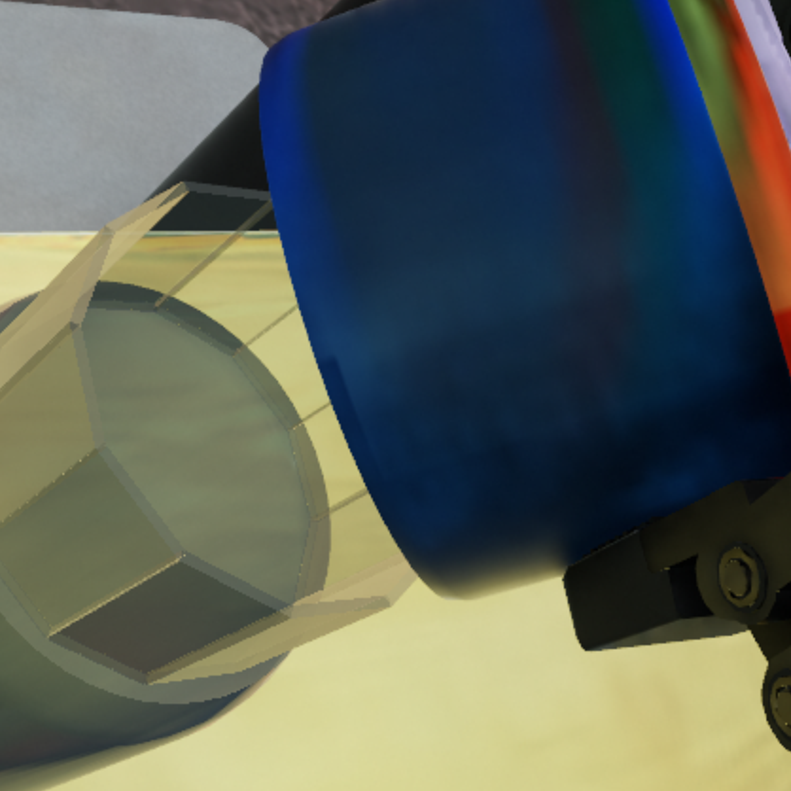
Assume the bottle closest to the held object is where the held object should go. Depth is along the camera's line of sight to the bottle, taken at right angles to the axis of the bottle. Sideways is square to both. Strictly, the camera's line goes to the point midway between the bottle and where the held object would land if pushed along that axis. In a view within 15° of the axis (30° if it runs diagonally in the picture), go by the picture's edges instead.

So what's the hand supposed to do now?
Tilt the held object's back end 17° toward the top of the picture and 29° nearer to the camera, pivoting on its leading end. Then push it straight on.
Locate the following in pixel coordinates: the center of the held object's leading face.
[376, 319]
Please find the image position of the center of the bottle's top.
[284, 386]
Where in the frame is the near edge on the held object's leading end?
[333, 414]
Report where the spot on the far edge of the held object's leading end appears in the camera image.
[404, 255]
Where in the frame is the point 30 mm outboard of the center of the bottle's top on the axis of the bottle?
[453, 269]
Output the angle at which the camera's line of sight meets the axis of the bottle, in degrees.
44°
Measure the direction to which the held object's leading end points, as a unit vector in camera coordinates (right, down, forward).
[-0.90, 0.29, 0.32]
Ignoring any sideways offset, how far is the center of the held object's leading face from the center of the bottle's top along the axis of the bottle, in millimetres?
17.9 mm
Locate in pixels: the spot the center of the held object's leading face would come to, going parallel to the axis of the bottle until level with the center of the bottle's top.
[282, 384]
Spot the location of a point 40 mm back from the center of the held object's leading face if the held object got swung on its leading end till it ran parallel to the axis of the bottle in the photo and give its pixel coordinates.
[668, 115]
